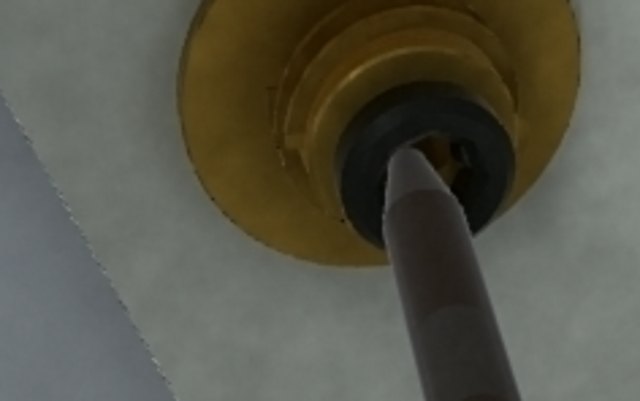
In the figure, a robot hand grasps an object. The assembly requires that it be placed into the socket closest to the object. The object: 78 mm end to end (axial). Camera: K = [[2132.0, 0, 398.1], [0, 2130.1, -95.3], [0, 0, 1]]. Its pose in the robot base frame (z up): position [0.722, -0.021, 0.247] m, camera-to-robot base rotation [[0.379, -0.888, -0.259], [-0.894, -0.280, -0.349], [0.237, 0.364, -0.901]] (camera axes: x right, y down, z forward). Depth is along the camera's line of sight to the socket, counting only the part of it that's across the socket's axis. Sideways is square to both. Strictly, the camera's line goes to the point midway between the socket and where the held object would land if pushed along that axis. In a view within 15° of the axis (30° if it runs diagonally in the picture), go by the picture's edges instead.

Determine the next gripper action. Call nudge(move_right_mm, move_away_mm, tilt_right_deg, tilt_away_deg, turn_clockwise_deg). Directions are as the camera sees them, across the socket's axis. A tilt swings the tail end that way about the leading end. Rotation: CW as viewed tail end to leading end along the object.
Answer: nudge(1.2, 5.2, 6, -1, 0)
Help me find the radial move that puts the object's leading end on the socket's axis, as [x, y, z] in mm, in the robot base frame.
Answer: [-2.6, -4.6, 0.0]
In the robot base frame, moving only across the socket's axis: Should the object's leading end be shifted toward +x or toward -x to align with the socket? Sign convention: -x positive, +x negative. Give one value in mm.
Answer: 2.6
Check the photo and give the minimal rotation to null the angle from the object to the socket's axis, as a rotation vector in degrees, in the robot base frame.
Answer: [4, 5, 0]
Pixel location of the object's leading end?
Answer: (406, 161)
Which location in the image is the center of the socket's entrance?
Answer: (431, 183)
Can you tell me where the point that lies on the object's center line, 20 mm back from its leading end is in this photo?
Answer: (439, 281)
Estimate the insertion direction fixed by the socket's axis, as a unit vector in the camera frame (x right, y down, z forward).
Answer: [-0.24, -0.36, 0.90]
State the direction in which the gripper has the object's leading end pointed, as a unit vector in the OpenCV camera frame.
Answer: [-0.14, -0.42, 0.90]
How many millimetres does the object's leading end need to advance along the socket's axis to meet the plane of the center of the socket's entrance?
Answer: 2.6 mm
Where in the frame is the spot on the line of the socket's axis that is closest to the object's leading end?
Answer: (438, 195)
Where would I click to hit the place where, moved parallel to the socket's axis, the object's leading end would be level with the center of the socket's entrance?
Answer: (400, 149)
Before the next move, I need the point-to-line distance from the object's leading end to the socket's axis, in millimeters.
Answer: 5.3
